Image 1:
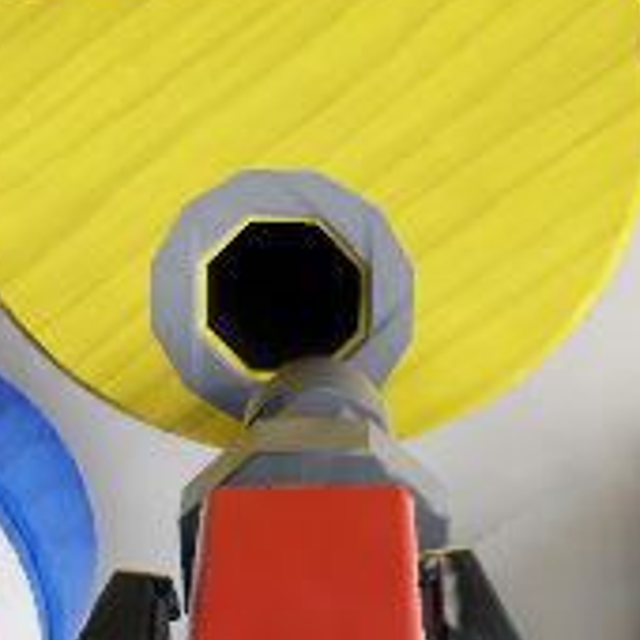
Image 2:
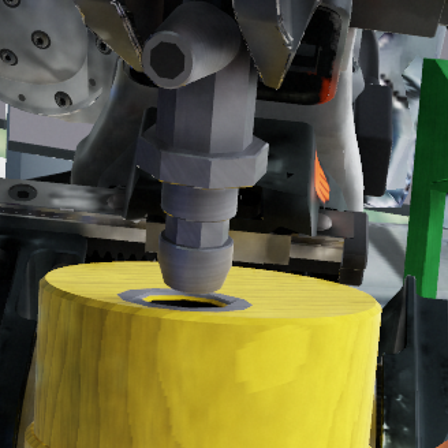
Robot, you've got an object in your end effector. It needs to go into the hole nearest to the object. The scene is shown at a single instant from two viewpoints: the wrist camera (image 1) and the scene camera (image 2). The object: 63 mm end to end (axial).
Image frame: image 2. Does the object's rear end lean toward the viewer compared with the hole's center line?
Yes
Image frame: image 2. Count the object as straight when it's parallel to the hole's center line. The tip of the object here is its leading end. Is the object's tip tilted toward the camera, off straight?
No.
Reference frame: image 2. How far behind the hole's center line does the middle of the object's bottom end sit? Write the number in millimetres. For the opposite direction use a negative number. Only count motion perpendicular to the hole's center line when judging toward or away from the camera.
-8.4
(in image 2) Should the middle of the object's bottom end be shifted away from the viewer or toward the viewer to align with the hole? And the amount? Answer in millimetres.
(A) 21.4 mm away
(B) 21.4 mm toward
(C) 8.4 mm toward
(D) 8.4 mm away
D
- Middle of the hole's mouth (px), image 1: (281, 301)
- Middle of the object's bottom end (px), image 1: (318, 406)
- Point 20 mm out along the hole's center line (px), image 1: (252, 368)
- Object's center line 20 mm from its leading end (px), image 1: (315, 538)
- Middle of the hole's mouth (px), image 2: (185, 300)
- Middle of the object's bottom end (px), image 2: (192, 284)
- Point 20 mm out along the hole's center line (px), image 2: (191, 179)
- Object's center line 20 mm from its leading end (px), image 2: (202, 164)
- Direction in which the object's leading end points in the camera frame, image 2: [-0.11, 0.88, 0.46]
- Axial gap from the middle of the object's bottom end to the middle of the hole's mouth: 4.0 mm
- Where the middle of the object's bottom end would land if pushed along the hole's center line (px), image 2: (191, 308)
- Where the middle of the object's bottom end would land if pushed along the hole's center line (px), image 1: (322, 392)
